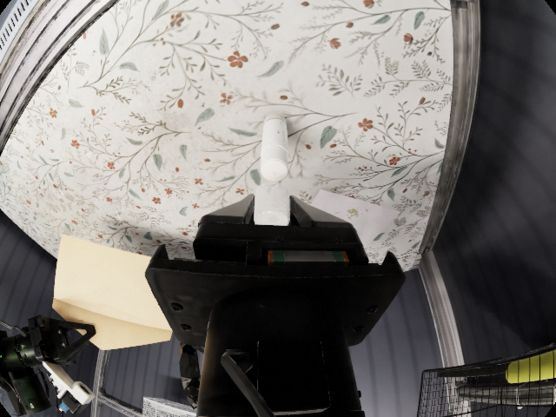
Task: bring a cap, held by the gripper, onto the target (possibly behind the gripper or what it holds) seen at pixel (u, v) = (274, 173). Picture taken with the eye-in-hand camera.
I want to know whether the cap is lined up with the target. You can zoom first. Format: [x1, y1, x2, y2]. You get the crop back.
[230, 150, 330, 250]
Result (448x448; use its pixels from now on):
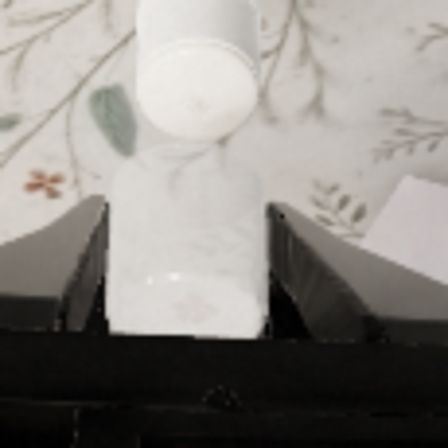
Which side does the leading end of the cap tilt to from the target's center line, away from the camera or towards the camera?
towards
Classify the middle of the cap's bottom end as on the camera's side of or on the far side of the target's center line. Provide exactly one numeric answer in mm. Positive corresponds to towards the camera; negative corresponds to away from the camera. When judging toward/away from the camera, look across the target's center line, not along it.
-0.6
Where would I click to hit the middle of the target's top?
[198, 102]
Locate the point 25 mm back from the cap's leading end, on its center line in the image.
[186, 319]
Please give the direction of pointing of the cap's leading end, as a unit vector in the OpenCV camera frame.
[0.00, -0.84, 0.54]
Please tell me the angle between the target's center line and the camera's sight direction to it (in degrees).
39 degrees
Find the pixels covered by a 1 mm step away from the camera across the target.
4.2
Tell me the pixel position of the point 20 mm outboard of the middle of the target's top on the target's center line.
[198, 176]
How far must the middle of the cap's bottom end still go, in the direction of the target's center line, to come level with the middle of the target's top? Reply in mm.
22.5 mm
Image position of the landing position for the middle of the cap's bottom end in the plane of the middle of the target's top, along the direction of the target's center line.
[190, 104]
